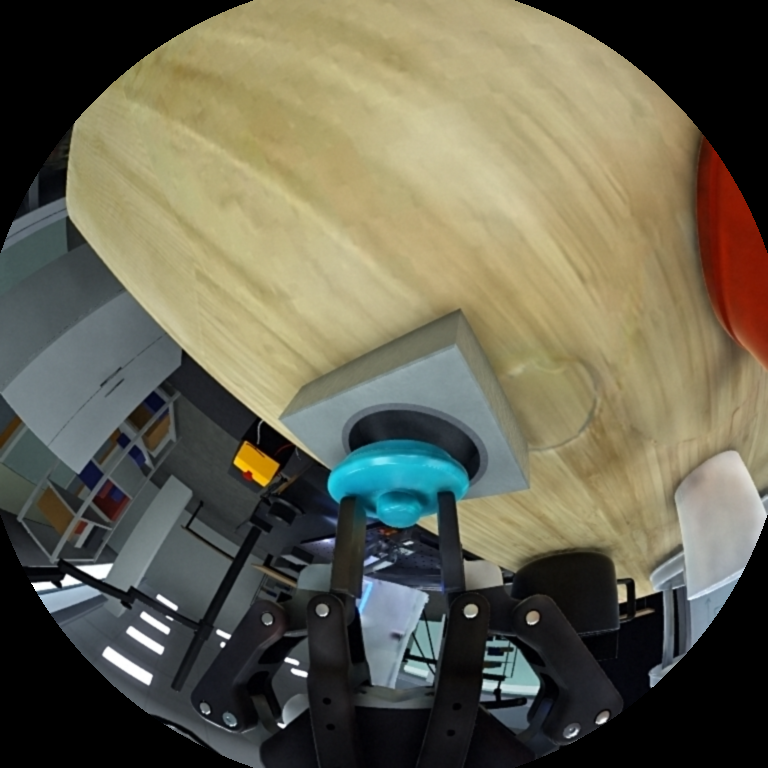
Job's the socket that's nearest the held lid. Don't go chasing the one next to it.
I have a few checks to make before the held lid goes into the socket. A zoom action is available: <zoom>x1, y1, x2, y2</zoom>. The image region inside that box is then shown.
<zoom>310, 360, 540, 590</zoom>
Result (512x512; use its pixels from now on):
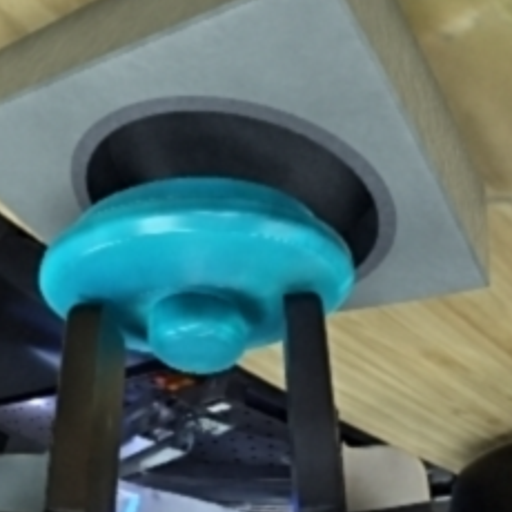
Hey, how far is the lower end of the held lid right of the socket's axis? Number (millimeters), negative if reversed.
-4
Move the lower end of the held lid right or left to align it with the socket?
right
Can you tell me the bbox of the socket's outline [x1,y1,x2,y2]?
[85, 111, 378, 294]
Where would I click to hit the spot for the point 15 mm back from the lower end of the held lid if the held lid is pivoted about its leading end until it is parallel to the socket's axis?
(173, 317)
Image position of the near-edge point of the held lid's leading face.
(215, 173)
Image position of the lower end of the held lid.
(195, 249)
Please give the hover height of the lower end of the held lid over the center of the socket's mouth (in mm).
7 mm
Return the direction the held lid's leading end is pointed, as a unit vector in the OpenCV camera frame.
[0.02, -0.66, 0.75]
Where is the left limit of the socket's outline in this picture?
(84, 175)
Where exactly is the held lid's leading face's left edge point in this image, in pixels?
(68, 239)
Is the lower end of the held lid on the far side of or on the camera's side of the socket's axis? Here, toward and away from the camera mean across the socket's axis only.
far side
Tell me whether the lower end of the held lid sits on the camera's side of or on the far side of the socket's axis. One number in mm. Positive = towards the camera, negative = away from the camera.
-3
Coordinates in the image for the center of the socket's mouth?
(226, 218)
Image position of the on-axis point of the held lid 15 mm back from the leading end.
(196, 320)
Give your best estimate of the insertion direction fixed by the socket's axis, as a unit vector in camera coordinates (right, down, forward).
[0.28, -0.62, 0.73]
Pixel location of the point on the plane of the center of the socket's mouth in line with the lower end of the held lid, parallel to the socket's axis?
(204, 221)
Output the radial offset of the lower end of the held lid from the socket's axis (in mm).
5 mm
